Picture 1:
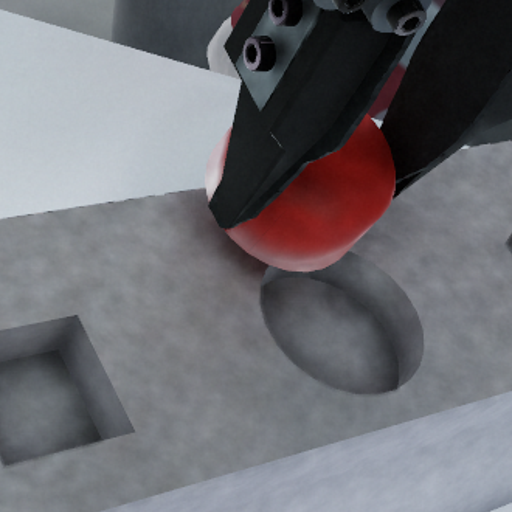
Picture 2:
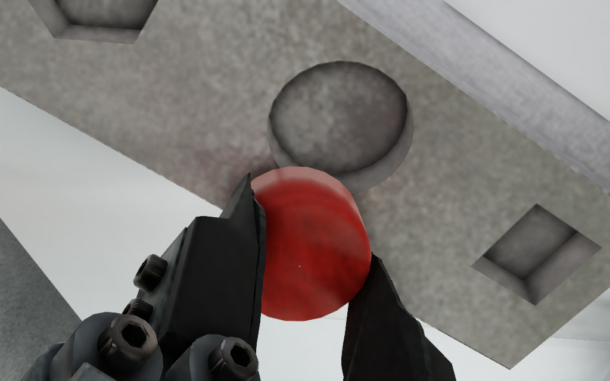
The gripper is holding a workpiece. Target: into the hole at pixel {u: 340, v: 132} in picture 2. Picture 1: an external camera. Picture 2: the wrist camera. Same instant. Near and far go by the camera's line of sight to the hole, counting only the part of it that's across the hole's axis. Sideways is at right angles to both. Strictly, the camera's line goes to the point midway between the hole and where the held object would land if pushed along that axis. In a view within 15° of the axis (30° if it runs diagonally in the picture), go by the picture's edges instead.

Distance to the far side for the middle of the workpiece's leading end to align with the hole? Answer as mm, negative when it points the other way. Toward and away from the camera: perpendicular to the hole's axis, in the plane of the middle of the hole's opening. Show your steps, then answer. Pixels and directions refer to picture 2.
Picture 2: leading end at (294, 227), hole at (340, 132)
Picture 1: leading end at (281, 198), hole at (343, 317)
Let g be the gap along the axis, d the offset away from picture 2's camera, and s the offset to the right in picture 2
s ≈ -11.2 mm
In picture 2 it looks 20.9 mm out along the axis: 0.42 g + 0.9 d + 0.09 s = 20.9
In picture 1 it looks 10.8 mm out along the axis: 0.71 g - 0.07 d - 0.7 s = 10.8
Solving: g = 6.3 mm, d = 21.4 mm
Answer: -21.4
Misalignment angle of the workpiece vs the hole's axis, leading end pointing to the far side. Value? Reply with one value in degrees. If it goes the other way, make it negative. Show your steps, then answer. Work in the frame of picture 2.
If it were straight, the workpiece would be seen about 34° from end-on
It's seen about 28° from end-on
Its rear end leans 34 - 28 = 6° to the near side, so its leading end points to the far side
Answer: 6
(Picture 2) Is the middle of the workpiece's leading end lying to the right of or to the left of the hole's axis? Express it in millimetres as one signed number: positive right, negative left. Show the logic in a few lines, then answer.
Leading end at (294, 227), hole at (340, 132)
Gap along the axis ≈ 6.3 mm
Pushed straight in, it lands at (294, 213)
Its miss has a component of 47.8 px left
Scale that way ≈ 4.26 px/mm
Offset = 47.8 / 4.26 = 11.2 mm
Answer: -11.2
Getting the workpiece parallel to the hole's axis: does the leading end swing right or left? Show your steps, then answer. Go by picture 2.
Leading end at (294, 227)
10 mm back along its center line: (297, 248)
If it were straight, that would be at (293, 252)
The difference has a component of 3.9 px right
At about 4.53 px/mm, that's 3.9 / 4.53 = 0.9 mm
Its rear end leans asin(0.9 / 10) = 5° that way, so its leading end points left
Answer: Right
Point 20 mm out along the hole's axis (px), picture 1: (392, 252)
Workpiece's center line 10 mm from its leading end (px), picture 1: (306, 170)
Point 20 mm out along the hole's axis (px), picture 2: (345, 174)
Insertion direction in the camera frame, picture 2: [0.00, -0.51, 0.86]
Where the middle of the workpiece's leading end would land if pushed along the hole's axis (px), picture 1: (268, 218)
